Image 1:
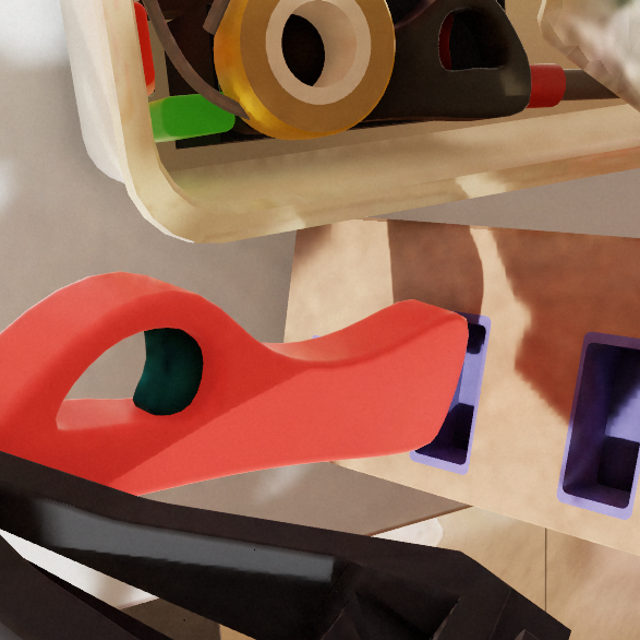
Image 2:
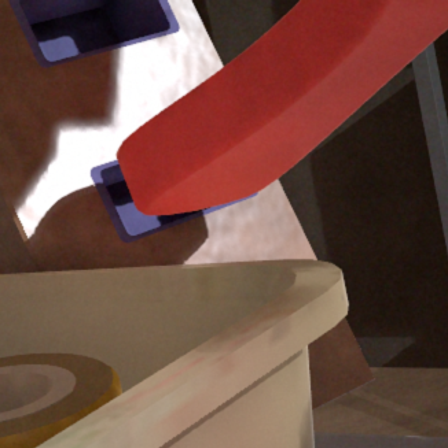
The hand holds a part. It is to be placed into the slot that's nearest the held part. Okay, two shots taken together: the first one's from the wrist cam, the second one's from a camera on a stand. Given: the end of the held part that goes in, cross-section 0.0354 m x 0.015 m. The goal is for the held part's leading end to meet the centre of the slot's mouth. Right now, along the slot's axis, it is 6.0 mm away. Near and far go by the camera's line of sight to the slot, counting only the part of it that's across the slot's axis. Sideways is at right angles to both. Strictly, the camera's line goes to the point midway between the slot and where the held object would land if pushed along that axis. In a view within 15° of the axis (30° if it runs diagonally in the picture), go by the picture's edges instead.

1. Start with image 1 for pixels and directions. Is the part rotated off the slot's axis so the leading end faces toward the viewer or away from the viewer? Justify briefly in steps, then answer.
If it were straight, the part would be seen about 32° from end-on
It's seen about 27° from end-on
Its rear end leans 32 - 27 = 5° toward the viewer, so its leading end points away from the viewer
So: away

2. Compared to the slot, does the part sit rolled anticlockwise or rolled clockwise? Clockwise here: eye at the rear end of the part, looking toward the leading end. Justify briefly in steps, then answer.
Across its leading end, its midline runs from (423, 411) to (445, 334)
Matched to the slot, that would run from (428, 412) to (440, 332)
So it's rolled about 8° clockwise
So: clockwise

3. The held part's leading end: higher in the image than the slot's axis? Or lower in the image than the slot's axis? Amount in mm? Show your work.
Leading end at (434, 373), slot at (448, 391)
Gap along the axis ≈ 6.0 mm
Pushed straight in, it lands at (446, 372)
Its miss has a component of 18.7 px toward the top of the picture
Scale that way ≈ 3.83 px/mm
Offset = 18.7 / 3.83 = 4.9 mm
So: higher, 4.9 mm

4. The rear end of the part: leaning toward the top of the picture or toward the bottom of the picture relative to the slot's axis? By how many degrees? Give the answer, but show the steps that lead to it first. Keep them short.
Leading end at (434, 373)
50 mm back along its center line: (326, 380)
If it were straight, that would be at (310, 378)
The difference has a component of 2.9 px toward the bottom of the picture
At about 4.58 px/mm, that's 2.9 / 4.58 = 0.6 mm
Its rear end leans asin(0.6 / 50) = 1° that way, so its leading end points toward the top of the picture
So: down, 1°

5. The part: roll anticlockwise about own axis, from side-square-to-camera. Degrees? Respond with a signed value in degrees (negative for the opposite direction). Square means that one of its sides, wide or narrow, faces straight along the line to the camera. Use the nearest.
-22
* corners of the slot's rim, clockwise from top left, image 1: (432, 317), (487, 325), (465, 466), (412, 452)
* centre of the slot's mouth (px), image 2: (176, 182)
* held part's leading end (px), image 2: (177, 183)
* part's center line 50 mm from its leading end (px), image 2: (299, 69)
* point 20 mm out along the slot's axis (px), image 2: (225, 147)
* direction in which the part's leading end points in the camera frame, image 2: [-0.44, 0.40, 0.80]
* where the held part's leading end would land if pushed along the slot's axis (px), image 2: (163, 192)
